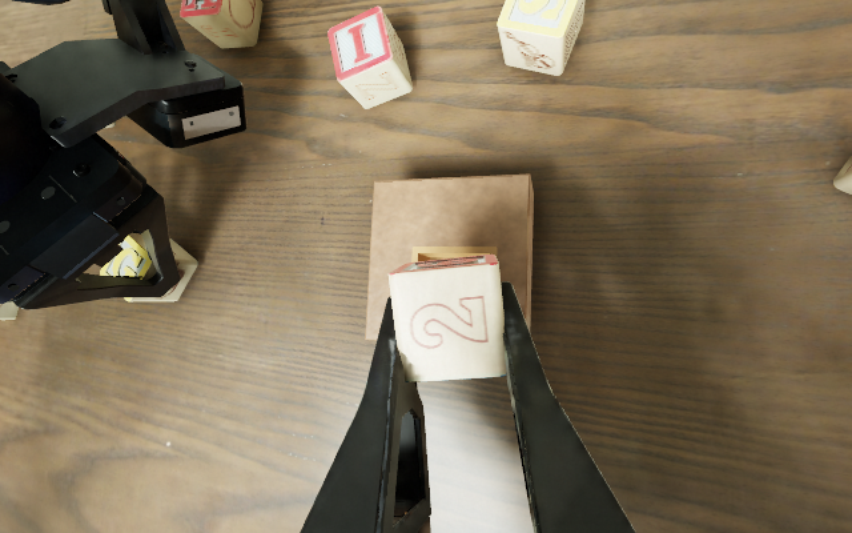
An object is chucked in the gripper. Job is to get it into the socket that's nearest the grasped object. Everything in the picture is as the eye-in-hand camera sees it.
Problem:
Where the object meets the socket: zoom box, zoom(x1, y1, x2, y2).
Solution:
zoom(370, 210, 580, 420)
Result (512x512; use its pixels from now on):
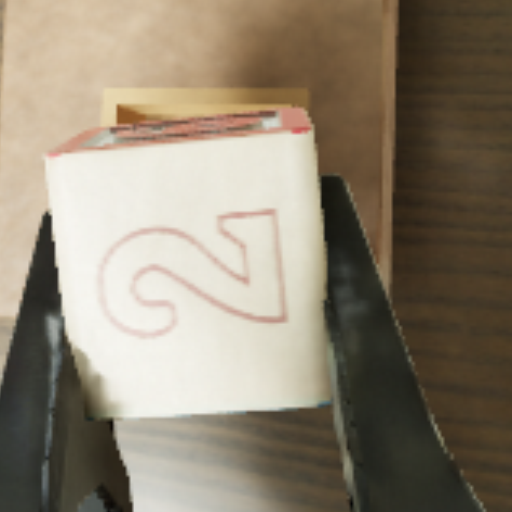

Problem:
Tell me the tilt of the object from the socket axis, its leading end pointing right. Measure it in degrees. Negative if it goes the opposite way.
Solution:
-10

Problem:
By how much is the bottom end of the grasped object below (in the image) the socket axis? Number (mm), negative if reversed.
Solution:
5.2

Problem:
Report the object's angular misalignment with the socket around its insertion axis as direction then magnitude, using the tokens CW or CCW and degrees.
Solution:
CCW 7

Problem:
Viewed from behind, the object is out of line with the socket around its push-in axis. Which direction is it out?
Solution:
Counterclockwise

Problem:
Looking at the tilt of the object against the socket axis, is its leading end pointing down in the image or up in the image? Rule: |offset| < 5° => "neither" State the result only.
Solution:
up

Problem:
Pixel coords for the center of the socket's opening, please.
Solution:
(198, 196)

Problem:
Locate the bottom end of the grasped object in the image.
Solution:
(205, 225)

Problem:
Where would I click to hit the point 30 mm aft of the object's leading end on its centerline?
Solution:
(189, 279)

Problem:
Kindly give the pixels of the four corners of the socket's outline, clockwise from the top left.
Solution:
(116, 103), (292, 105), (286, 296), (108, 284)

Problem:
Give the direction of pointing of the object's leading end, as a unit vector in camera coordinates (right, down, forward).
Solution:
[0.13, -0.11, 0.99]

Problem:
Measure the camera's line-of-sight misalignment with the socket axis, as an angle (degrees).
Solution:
14°

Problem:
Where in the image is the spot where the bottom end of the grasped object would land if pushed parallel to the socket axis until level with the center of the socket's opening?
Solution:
(250, 226)

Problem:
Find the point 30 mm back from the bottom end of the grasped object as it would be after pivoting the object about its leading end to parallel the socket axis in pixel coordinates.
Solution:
(142, 224)

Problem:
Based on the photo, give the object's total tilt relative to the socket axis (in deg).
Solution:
15°
